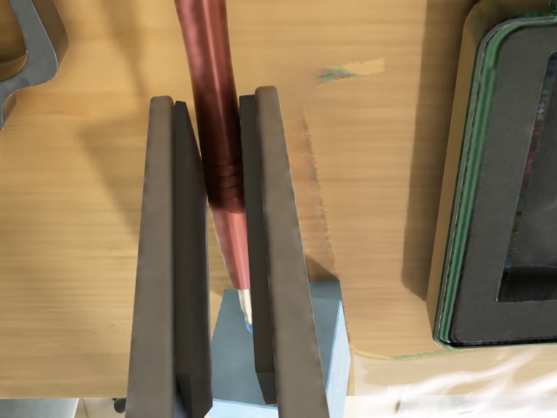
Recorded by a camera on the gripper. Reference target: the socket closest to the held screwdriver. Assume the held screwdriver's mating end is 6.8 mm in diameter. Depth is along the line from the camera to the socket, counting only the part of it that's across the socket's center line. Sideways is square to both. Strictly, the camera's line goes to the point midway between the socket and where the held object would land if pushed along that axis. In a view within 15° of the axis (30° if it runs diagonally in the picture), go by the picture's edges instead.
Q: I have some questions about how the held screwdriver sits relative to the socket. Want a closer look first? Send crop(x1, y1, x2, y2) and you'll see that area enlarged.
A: crop(170, 260, 310, 400)
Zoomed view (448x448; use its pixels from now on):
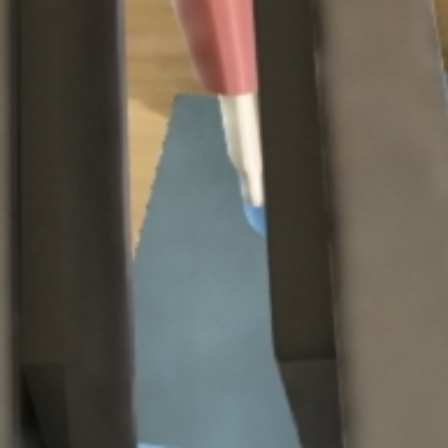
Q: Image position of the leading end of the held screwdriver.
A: (258, 209)
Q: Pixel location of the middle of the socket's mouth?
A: (294, 195)
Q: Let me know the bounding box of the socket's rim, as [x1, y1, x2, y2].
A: [243, 149, 344, 243]
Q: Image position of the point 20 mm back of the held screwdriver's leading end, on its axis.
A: (235, 58)
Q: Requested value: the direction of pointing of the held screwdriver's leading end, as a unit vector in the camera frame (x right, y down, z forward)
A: [0.06, 0.71, 0.70]
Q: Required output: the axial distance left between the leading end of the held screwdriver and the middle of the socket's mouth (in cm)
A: 0.52 cm
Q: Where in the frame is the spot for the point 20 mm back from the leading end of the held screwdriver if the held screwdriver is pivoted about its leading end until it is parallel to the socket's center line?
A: (209, 97)
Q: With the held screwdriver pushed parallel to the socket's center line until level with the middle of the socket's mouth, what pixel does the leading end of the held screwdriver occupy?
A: (269, 235)
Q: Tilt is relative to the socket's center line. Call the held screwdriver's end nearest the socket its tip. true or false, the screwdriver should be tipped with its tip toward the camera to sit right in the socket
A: false
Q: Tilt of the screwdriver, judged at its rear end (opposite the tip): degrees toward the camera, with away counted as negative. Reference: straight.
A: -7°
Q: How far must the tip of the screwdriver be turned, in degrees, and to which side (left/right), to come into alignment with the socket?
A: 9 degrees, right
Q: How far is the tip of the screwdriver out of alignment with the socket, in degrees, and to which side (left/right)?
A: 9 degrees, left
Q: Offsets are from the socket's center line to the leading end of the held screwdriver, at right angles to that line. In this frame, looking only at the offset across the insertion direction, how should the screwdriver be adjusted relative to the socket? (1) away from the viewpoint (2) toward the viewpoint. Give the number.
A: 1
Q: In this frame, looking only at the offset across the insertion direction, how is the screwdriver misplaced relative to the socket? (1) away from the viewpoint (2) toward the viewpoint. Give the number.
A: 2
